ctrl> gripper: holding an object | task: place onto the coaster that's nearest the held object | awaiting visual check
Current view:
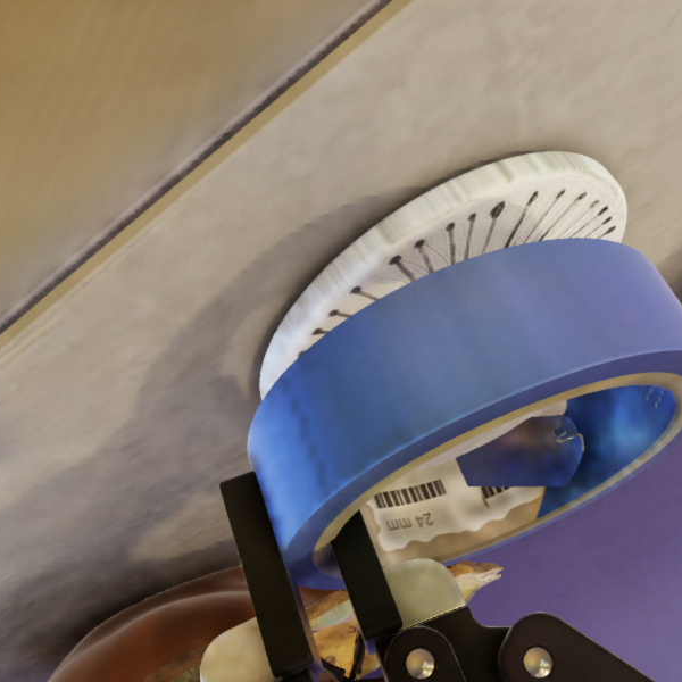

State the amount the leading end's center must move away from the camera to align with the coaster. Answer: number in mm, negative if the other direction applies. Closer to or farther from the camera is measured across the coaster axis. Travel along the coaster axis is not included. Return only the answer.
20
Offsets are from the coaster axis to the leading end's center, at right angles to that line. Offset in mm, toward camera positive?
20 mm
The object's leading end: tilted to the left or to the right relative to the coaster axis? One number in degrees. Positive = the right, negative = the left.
6
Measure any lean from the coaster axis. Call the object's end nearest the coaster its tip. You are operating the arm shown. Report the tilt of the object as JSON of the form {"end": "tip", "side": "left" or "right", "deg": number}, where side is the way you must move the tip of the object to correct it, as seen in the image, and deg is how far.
{"end": "tip", "side": "left", "deg": 6}
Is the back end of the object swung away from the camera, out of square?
No
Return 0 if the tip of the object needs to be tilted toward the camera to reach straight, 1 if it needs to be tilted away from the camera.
0
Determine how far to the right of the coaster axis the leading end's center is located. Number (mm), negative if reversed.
-7
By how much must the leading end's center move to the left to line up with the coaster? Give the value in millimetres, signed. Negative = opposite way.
-7
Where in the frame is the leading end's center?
(459, 395)
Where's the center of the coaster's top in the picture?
(456, 334)
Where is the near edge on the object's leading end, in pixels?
(387, 292)
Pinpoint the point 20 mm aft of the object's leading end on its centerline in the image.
(497, 475)
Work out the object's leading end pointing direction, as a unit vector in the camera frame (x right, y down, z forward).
[-0.36, -0.83, 0.43]
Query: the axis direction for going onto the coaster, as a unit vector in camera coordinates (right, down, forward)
[-0.49, -0.80, 0.34]
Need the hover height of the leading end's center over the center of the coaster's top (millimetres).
21 mm
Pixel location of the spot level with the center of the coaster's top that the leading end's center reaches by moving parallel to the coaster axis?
(412, 323)
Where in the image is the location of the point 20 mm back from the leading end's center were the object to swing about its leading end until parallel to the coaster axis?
(508, 471)
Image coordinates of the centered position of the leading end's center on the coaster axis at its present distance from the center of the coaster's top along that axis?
(499, 399)
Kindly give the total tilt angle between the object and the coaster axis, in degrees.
9°
